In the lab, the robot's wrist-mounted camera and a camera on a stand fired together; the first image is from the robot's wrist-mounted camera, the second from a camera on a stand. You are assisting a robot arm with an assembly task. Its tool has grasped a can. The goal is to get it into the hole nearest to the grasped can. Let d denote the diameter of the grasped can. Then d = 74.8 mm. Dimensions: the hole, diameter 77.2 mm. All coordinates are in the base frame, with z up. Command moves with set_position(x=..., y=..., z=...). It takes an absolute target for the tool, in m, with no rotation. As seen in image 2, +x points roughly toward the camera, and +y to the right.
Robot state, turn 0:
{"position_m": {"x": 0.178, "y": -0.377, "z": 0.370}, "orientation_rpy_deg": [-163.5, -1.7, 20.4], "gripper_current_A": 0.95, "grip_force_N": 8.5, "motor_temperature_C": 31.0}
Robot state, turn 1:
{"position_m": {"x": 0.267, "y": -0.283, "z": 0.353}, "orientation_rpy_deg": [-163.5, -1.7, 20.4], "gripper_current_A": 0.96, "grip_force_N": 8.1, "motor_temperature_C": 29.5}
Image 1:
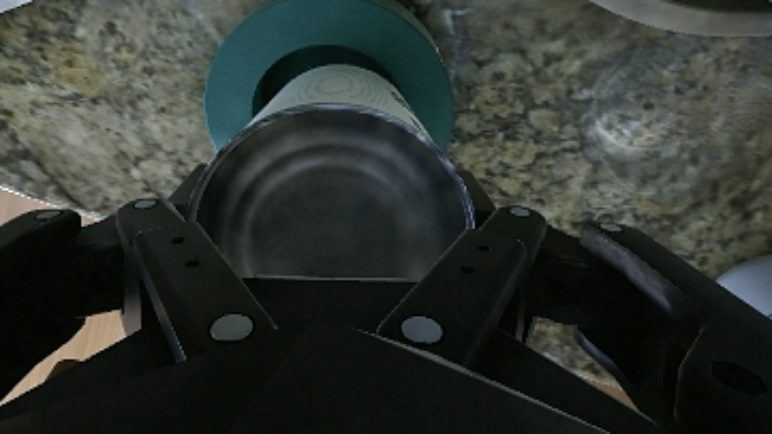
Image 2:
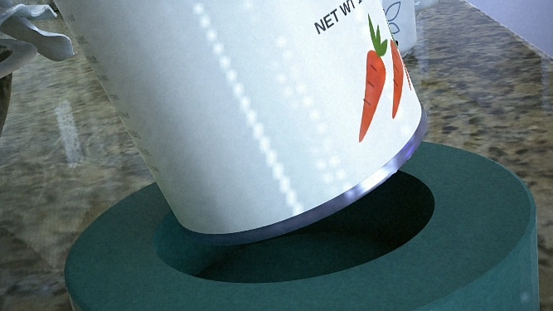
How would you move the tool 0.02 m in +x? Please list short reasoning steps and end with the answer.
Now at {"x": 0.267, "y": -0.283, "z": 0.353}
Move by {"x": 0.020, "y": 0.000, "z": 0.000}
x: 0.267 + 0.020 = 0.287
y: -0.283 + 0.000 = -0.283
z: 0.353 + 0.000 = 0.353
Answer: set_position(x=0.287, y=-0.283, z=0.353)
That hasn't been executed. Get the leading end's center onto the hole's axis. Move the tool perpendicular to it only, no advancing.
set_position(x=0.275, y=-0.286, z=0.353)
